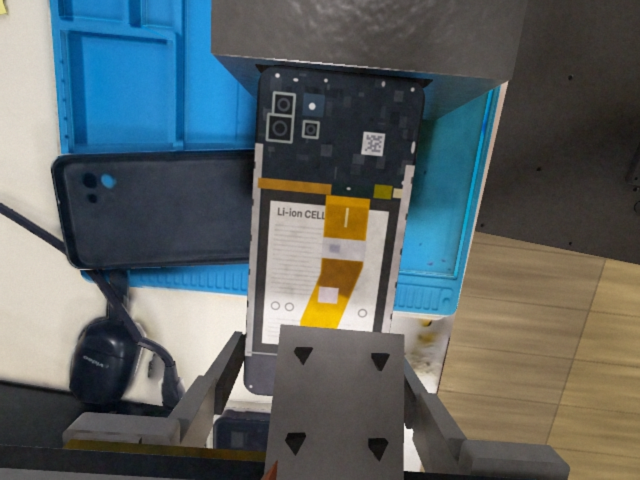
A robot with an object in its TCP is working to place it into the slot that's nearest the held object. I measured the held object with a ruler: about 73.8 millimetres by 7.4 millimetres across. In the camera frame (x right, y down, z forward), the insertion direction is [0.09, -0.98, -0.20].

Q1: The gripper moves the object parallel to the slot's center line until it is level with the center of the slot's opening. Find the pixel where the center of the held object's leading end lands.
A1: [343, 71]
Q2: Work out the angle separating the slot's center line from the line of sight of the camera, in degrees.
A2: 73
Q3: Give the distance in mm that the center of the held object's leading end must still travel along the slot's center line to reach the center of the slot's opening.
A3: 1 mm
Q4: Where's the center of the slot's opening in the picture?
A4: [343, 76]
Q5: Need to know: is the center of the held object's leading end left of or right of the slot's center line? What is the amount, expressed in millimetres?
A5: 0 mm
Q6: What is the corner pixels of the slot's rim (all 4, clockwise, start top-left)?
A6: [254, 63], [434, 79], [424, 88], [260, 74]
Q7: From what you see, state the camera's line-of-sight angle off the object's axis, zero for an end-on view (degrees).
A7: 73
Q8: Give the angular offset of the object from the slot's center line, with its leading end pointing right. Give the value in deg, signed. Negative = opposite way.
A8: 0
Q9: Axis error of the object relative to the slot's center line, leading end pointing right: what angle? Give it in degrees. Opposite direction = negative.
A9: 0
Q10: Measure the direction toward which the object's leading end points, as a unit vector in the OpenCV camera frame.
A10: [0.09, -0.98, -0.20]
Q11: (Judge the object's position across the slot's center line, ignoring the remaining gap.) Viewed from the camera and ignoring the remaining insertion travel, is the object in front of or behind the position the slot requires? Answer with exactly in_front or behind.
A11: in_front
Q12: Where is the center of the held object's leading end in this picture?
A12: [343, 74]
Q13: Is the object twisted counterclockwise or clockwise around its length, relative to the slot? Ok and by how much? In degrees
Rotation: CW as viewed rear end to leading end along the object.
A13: 2° clockwise
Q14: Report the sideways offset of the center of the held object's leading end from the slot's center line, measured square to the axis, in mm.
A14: 7
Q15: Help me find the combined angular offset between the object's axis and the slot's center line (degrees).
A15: 0
